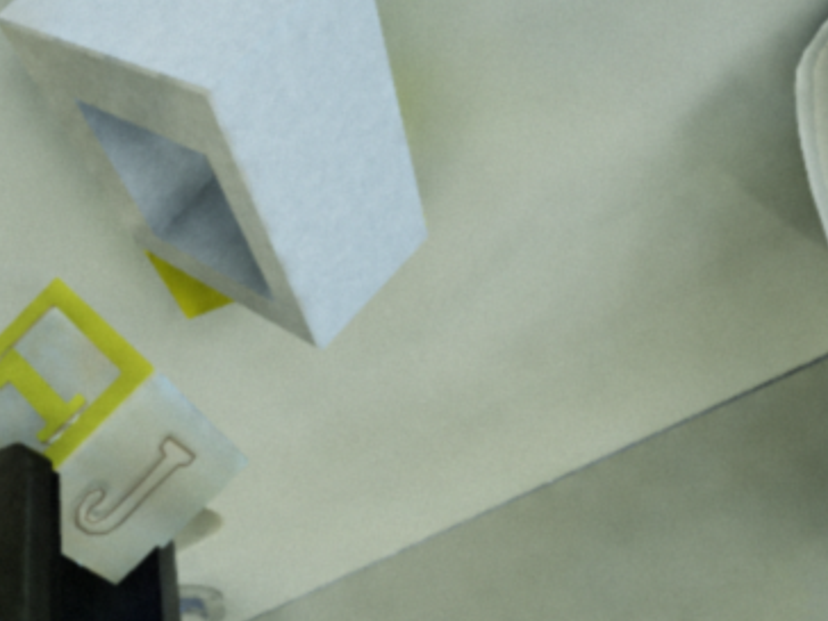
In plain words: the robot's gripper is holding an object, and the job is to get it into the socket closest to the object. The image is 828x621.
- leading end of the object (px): (154, 369)
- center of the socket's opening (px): (176, 202)

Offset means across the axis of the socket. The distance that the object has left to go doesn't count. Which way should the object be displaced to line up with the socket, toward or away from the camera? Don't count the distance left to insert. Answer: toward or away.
away
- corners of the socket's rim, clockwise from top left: (72, 97), (205, 152), (276, 304), (155, 237)
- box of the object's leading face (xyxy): [57, 275, 251, 462]
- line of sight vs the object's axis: 89°
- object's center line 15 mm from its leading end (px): (89, 438)
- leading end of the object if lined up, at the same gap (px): (73, 306)

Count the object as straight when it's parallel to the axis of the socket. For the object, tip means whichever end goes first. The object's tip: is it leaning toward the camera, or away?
toward

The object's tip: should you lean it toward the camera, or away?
away
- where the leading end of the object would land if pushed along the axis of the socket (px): (263, 256)
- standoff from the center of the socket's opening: 25.5 mm

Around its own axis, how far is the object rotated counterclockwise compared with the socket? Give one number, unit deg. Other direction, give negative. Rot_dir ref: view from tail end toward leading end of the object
3

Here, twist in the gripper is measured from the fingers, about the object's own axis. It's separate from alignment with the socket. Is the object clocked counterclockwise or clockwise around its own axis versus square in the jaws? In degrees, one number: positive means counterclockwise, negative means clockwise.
3
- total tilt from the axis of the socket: 9°
